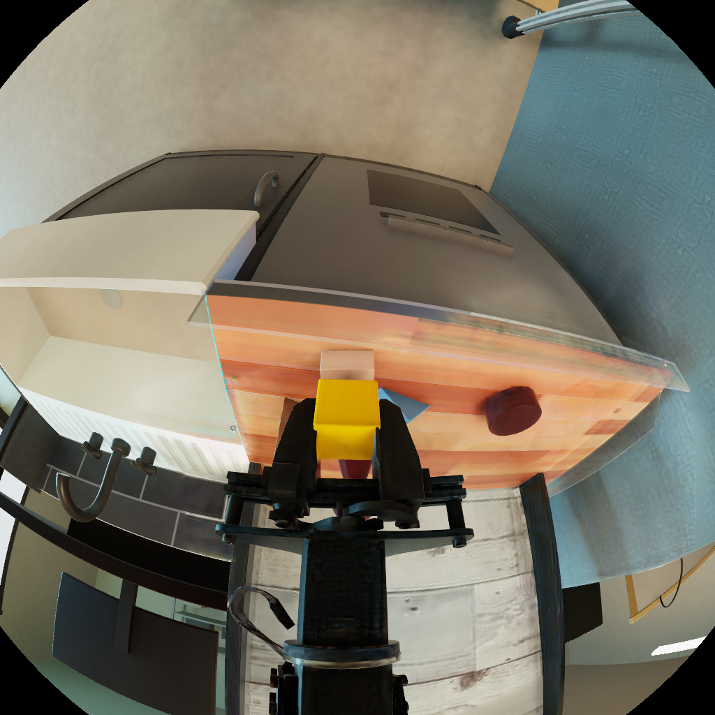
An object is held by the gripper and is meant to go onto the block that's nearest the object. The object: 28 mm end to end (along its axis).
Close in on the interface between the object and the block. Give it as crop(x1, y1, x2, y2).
crop(270, 320, 420, 470)
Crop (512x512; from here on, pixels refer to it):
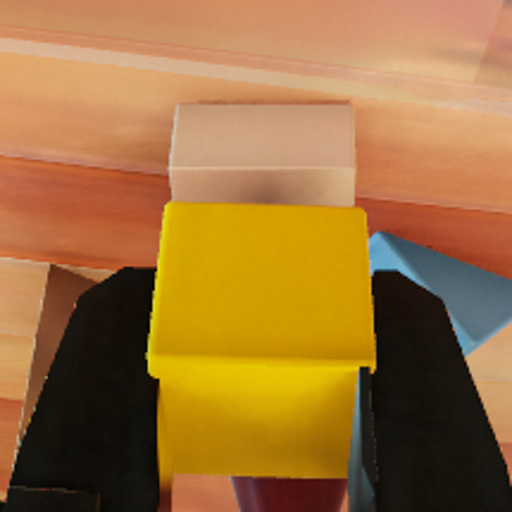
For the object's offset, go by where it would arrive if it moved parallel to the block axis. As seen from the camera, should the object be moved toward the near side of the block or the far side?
far
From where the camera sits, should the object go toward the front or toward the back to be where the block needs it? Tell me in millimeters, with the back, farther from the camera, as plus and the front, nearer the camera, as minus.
+4.9 mm
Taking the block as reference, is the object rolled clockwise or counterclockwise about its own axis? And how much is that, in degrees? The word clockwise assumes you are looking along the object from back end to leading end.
2.5 degrees clockwise
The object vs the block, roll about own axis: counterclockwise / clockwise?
clockwise
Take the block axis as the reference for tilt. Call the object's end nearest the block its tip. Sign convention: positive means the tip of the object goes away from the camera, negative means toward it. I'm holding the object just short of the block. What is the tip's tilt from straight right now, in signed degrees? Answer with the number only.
5.5
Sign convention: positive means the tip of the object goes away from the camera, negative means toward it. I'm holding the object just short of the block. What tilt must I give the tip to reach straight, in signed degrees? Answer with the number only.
-5.5
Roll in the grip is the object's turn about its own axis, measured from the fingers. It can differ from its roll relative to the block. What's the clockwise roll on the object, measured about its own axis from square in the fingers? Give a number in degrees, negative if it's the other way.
1.5
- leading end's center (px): [263, 267]
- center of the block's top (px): [263, 228]
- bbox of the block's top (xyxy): [166, 168, 357, 280]
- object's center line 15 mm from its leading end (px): [261, 347]
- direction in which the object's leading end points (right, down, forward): [0.00, -0.66, 0.75]
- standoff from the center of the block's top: 11.3 mm
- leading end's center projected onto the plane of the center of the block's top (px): [265, 208]
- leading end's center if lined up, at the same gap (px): [261, 286]
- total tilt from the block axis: 5.5 degrees
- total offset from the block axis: 4.9 mm
